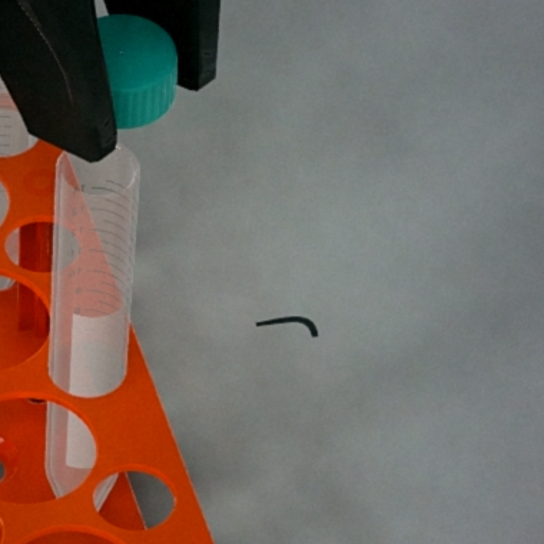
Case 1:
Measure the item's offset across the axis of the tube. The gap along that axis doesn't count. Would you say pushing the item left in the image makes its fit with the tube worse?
No
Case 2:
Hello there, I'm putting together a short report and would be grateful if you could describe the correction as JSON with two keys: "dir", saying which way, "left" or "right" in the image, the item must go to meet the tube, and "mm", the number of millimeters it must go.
{"dir": "left", "mm": 3.5}
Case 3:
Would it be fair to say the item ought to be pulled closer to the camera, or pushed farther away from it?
pulled
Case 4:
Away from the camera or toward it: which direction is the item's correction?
Toward the camera.
